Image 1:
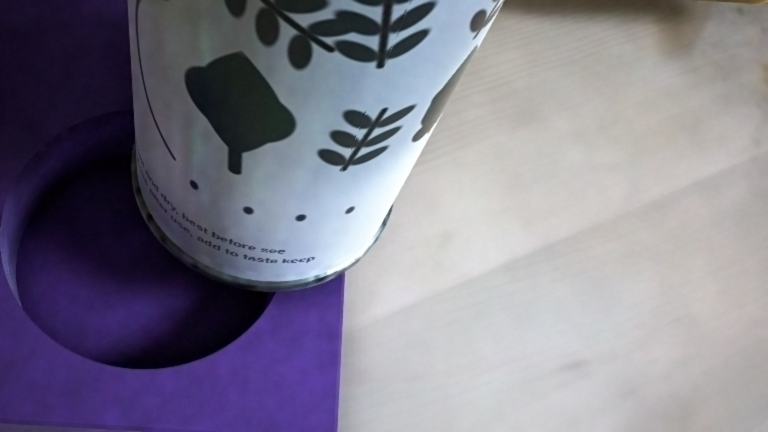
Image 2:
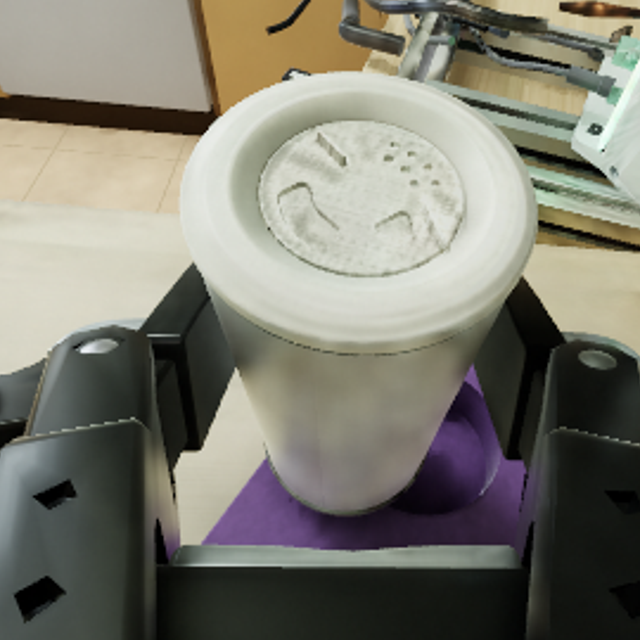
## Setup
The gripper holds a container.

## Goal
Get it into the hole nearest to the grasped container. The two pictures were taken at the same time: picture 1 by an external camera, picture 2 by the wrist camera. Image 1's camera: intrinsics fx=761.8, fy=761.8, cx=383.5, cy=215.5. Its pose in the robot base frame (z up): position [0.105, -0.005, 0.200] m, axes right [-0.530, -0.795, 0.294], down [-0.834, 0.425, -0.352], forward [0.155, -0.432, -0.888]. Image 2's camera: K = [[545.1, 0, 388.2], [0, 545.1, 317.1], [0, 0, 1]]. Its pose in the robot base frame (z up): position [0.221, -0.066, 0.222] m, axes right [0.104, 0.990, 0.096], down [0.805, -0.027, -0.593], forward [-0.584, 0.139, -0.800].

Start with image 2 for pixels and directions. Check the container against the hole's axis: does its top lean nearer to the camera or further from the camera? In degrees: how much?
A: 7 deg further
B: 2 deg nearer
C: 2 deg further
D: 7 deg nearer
D

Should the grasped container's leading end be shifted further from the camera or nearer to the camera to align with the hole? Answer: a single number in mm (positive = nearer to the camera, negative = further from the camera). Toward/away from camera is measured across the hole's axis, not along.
-7
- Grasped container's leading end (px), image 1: (268,171)
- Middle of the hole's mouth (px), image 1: (152,230)
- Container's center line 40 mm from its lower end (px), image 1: (299,39)
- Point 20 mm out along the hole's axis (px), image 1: (155,190)
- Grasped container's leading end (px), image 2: (347,430)
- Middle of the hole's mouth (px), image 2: (422,433)
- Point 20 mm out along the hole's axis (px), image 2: (431,405)
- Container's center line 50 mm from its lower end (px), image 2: (352,363)
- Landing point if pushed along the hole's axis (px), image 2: (347,436)
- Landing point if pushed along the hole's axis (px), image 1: (264,180)
